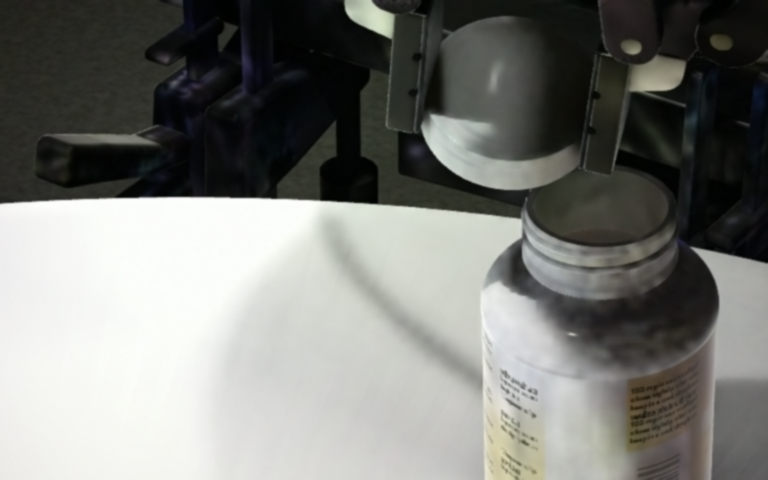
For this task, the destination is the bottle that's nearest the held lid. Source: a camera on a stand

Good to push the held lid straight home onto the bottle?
No. Tilt the held lid's top 4.4° left and 23.0° to the far side, pivoting on its leading end. Move the held lid 20.9 mm right and 6.8 mm to the far side. Then push it straight on.
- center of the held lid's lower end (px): [508, 115]
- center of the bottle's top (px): [600, 204]
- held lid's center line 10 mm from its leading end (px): [511, 89]
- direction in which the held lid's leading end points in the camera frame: [-0.02, 0.53, 0.85]
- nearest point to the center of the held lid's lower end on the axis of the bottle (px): [602, 99]
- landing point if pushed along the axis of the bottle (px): [510, 221]
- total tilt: 23.4°
